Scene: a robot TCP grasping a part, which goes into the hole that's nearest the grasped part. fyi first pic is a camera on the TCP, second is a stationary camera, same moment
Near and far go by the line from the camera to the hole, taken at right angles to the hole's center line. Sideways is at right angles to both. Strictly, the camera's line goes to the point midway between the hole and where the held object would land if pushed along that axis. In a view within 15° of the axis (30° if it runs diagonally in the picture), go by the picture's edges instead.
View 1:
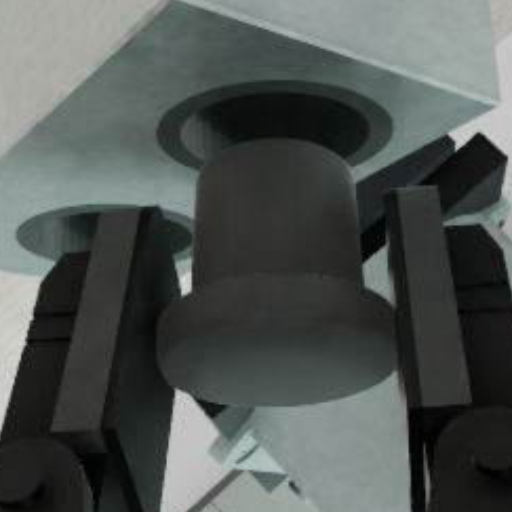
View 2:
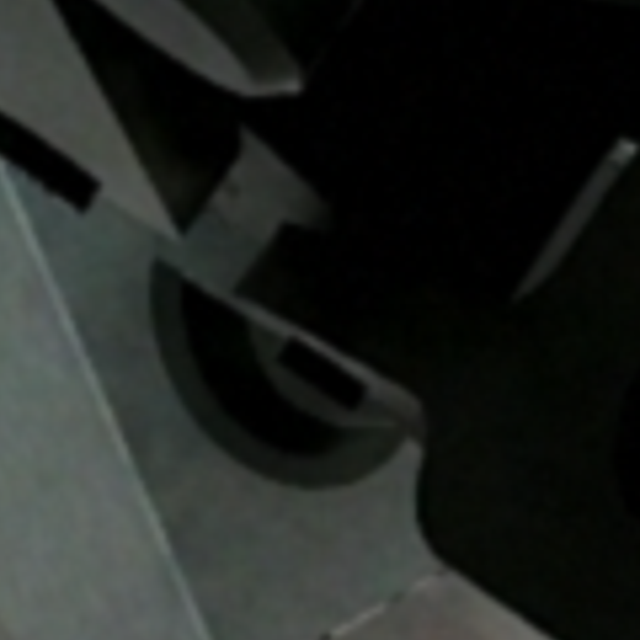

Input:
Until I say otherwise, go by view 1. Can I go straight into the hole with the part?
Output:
Not yet. Swing the part's back end 9° away from the viewer, pivoting on its leading end. Then slide it straight in.
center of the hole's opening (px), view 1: [275, 135]
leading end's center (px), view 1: [275, 177]
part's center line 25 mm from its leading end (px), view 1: [279, 348]
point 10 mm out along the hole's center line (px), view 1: [278, 203]
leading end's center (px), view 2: [341, 316]
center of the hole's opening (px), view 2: [301, 327]
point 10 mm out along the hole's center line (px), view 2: [364, 304]
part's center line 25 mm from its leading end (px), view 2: [509, 286]
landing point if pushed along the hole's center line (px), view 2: [302, 330]
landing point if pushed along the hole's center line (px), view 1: [273, 135]

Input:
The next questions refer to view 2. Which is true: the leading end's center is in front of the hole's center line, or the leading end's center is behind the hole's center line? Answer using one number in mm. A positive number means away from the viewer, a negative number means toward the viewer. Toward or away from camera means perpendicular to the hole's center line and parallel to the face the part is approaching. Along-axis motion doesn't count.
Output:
0.0
